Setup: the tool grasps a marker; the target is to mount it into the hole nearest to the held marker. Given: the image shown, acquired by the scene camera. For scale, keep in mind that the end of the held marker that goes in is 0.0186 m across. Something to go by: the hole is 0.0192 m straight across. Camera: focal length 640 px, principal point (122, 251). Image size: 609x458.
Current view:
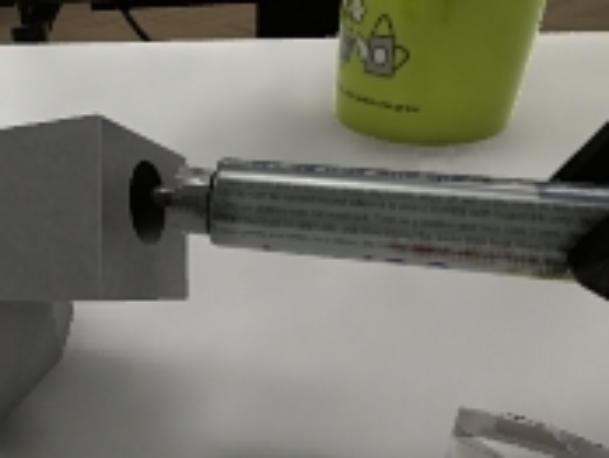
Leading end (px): (151, 195)
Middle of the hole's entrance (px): (148, 203)
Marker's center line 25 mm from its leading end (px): (270, 205)
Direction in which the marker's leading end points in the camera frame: [-0.97, -0.10, 0.22]
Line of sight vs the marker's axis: 79 deg
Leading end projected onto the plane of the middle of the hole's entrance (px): (138, 196)

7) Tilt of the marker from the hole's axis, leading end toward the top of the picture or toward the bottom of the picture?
Up

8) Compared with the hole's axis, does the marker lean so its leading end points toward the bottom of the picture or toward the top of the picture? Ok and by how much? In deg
9 deg up

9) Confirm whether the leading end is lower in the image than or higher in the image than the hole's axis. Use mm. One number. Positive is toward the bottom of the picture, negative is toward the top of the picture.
-2

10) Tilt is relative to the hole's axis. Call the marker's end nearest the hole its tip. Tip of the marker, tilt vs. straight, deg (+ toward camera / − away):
14°

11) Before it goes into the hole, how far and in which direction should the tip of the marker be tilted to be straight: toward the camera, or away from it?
14° away from the camera

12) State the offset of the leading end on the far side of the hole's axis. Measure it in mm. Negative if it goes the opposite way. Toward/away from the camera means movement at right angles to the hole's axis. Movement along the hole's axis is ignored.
-5
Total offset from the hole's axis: 5 mm
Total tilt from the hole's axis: 16 deg
